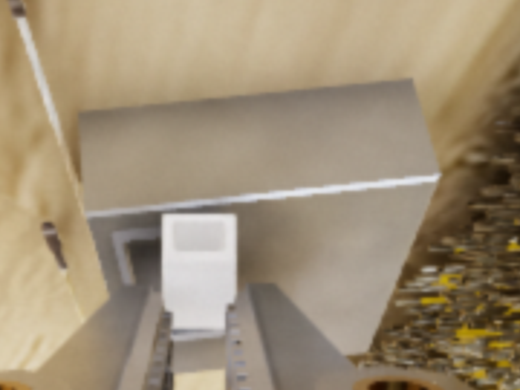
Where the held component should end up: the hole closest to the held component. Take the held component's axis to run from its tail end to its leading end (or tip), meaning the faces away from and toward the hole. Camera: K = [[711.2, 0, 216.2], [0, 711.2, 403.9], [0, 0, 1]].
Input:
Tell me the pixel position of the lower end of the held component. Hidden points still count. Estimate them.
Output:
(198, 256)
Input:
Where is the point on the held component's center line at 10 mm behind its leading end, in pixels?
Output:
(199, 318)
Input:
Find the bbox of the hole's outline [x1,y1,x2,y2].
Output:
[121, 232, 218, 338]
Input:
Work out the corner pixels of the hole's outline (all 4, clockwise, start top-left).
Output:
(121, 242), (216, 232), (218, 329), (143, 338)
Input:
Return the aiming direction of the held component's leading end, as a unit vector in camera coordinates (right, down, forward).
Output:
[-0.01, -0.97, 0.24]
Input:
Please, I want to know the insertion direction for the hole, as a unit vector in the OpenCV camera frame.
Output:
[-0.12, -0.92, 0.38]
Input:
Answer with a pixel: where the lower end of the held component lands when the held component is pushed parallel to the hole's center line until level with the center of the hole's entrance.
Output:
(197, 242)
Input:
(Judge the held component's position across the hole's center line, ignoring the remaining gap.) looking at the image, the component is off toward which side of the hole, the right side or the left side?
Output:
the right side
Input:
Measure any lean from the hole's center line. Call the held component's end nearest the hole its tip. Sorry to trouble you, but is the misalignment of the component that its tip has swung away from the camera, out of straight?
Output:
No
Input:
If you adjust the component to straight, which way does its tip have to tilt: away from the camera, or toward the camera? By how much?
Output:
Away from the camera, 8 degrees
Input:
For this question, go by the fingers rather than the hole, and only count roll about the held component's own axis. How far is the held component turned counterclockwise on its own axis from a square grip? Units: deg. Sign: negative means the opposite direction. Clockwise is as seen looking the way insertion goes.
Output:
-1
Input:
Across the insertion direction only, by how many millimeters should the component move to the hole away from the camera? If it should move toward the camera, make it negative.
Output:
+13 mm
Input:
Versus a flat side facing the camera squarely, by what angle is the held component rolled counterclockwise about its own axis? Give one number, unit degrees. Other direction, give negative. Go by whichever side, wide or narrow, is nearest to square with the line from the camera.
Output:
0
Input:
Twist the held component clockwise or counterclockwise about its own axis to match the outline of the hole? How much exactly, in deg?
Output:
2° counterclockwise
